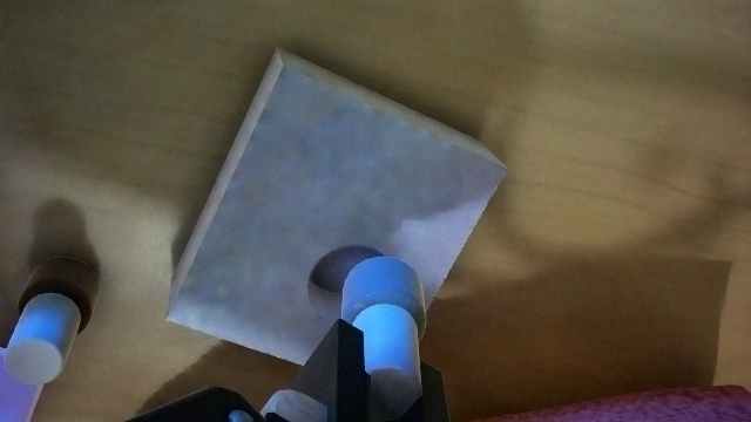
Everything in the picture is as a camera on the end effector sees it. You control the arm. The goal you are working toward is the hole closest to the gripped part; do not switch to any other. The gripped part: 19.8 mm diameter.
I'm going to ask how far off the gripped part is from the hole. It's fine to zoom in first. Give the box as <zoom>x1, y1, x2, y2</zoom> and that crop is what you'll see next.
<zoom>230, 80, 570, 420</zoom>
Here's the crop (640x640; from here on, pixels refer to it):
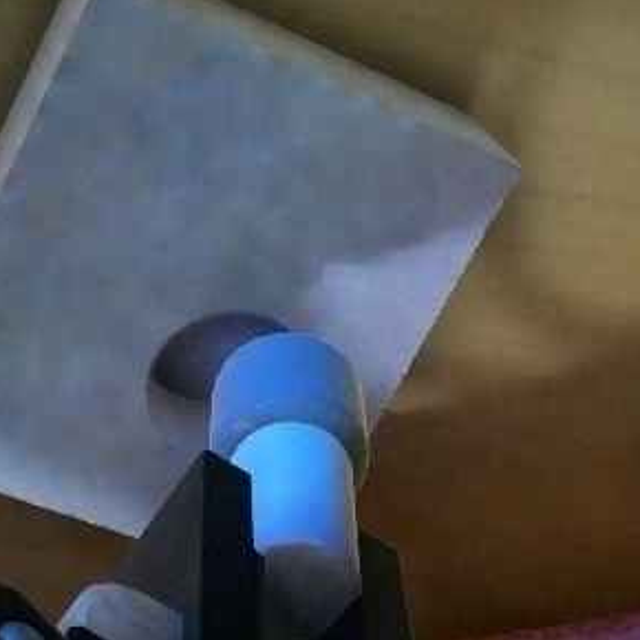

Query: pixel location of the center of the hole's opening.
[230, 387]

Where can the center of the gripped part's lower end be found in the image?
[287, 394]

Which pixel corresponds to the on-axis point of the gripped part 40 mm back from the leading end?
[294, 582]

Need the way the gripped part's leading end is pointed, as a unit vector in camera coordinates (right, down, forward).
[-0.01, -0.42, 0.91]

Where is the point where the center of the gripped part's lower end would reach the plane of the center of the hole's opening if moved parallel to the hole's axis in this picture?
[257, 319]

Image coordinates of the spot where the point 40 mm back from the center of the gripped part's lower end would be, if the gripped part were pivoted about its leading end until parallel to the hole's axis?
[353, 565]

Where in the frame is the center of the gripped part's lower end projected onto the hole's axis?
[255, 468]

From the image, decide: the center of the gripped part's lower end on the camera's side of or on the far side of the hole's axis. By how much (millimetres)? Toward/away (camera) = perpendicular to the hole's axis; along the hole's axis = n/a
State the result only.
Camera's side, 9.3 mm

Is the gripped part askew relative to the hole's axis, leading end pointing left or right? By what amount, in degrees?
Right, 10°

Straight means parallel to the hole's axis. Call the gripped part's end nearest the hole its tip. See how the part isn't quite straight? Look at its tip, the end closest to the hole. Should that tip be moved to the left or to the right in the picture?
Left

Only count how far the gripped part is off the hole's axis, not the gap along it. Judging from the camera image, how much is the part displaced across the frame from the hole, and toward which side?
7.3 mm toward the right

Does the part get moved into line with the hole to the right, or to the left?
left
